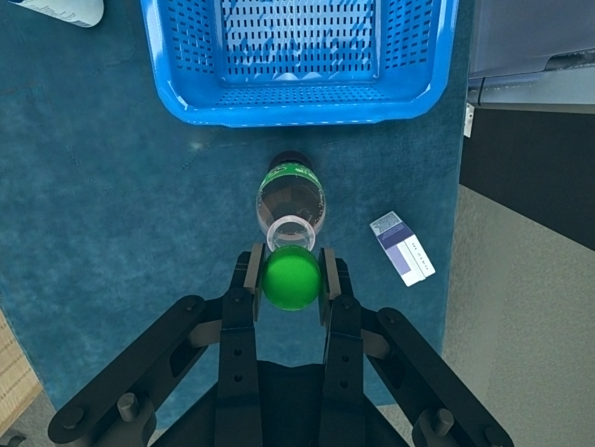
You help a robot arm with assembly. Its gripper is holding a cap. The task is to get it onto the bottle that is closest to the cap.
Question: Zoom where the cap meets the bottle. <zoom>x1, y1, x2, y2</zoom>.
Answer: <zoom>240, 210, 360, 330</zoom>
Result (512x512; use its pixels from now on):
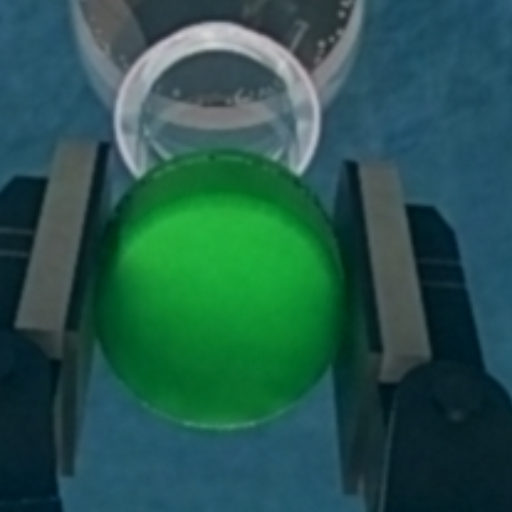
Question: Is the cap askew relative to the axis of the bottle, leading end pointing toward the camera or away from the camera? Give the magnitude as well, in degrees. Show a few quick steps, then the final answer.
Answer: If it were straight, the cap would be seen about 31° from end-on
It's seen about 22° from end-on
Its back end leans 31 - 22 = 9° toward the camera, so its leading end points away from the camera
Final answer: Away, 9 degrees
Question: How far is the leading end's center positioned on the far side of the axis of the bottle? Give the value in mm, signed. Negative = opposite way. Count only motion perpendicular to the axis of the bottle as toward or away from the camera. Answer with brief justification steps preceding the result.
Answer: Leading end at (219, 262), bottle at (217, 169)
Gap along the axis ≈ 29.8 mm
Pushed straight on, it lands at (219, 159)
Its miss has a component of 10.8 px toward the camera
Scale that way ≈ 6.03 px/mm
Offset = 10.8 / 6.03 = 1.8 mm
Final answer: -1.8
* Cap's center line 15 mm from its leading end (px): (220, 310)
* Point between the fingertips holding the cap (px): (221, 237)
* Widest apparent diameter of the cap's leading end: 238 px
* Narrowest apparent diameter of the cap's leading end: 223 px
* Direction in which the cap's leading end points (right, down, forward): [-0.02, -0.23, 0.97]
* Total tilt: 9 degrees
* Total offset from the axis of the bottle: 1.8 mm
